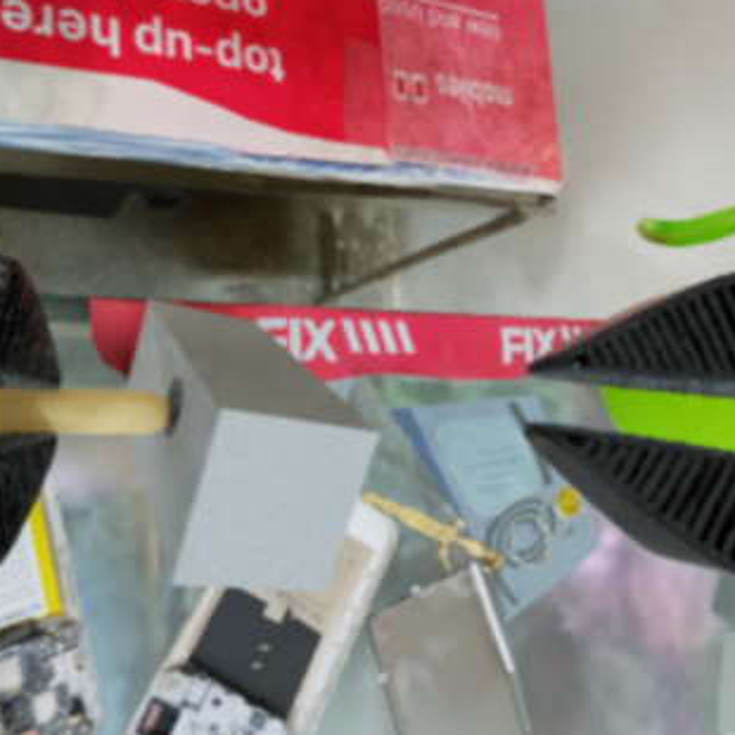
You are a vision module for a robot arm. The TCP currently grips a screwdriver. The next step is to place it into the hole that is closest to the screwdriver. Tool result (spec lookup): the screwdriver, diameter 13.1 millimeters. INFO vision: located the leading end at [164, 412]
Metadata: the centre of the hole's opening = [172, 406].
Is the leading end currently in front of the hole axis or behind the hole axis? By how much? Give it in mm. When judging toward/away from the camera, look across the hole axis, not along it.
Can't tell exactly from this view: probably between 8.0 mm in front and 5.0 mm behind. I'd look again from closer, or from another side.
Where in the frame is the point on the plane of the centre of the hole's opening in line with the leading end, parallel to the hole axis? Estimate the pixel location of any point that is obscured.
[173, 414]
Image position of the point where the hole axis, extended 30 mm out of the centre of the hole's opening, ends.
[76, 392]
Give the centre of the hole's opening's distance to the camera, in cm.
21.6 cm
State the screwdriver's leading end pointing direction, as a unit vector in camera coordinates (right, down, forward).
[0.88, 0.07, 0.47]
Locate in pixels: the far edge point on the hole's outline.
[166, 405]
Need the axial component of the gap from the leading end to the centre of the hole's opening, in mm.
3.0
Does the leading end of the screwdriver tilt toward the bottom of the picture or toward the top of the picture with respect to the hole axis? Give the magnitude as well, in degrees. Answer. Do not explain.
7 deg up
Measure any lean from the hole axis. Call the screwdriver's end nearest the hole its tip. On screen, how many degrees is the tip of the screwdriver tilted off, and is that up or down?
7°, up
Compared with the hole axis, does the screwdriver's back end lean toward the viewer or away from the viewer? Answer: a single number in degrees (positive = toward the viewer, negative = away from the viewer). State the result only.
3
